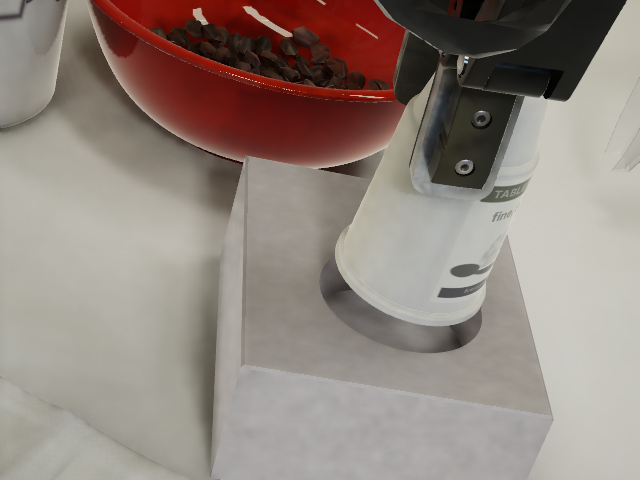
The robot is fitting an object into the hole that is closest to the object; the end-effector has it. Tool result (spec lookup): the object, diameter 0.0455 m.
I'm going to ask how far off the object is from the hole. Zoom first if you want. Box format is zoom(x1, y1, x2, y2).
zoom(240, 130, 530, 420)
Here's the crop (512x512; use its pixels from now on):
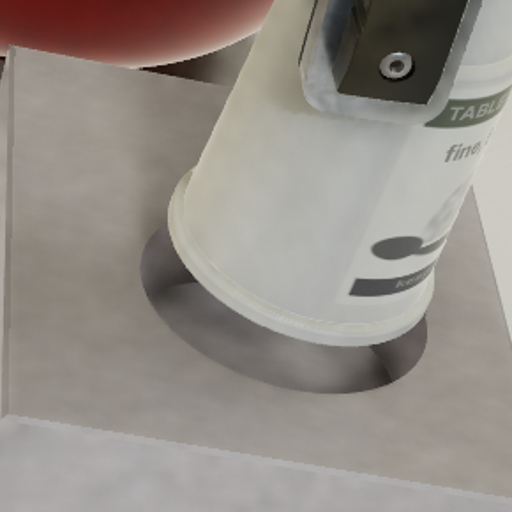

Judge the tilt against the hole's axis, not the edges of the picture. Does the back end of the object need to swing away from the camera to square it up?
Yes

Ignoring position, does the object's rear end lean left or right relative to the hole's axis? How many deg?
3.9° right

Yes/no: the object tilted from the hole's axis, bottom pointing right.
no

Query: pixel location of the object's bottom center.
(298, 252)

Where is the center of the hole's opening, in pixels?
(284, 296)

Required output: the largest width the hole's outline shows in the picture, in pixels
298

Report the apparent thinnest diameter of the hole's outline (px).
168

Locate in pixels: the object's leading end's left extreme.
(170, 199)

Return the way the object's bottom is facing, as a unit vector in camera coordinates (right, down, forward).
[-0.29, 0.76, 0.58]

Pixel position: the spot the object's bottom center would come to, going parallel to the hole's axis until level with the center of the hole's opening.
(283, 297)
